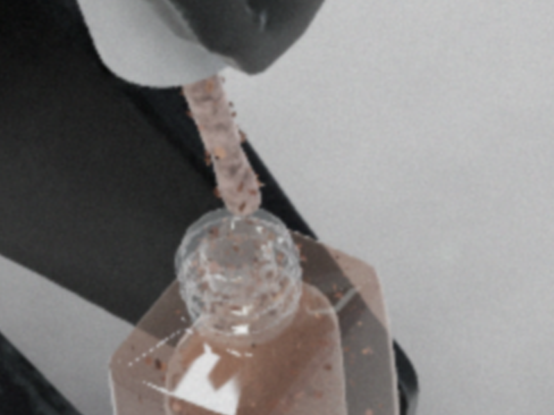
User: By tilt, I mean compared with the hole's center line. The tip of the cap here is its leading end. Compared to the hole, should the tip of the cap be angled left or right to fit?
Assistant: Left.
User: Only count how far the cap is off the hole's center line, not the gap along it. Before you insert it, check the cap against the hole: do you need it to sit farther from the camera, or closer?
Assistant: Farther
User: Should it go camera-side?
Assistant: No.
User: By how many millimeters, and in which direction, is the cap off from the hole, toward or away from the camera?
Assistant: 5 mm toward the camera
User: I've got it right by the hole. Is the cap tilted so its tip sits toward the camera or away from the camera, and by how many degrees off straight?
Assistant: Tip away from the camera, 2.8°
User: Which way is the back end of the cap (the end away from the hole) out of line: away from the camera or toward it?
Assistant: Toward it
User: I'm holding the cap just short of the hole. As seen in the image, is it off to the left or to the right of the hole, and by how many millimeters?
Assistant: To the right, 2 mm
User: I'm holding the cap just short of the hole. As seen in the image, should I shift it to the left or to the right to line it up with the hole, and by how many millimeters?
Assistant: To the left, 2 mm
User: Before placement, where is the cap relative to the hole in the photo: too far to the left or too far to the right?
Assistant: It's too far to the right.
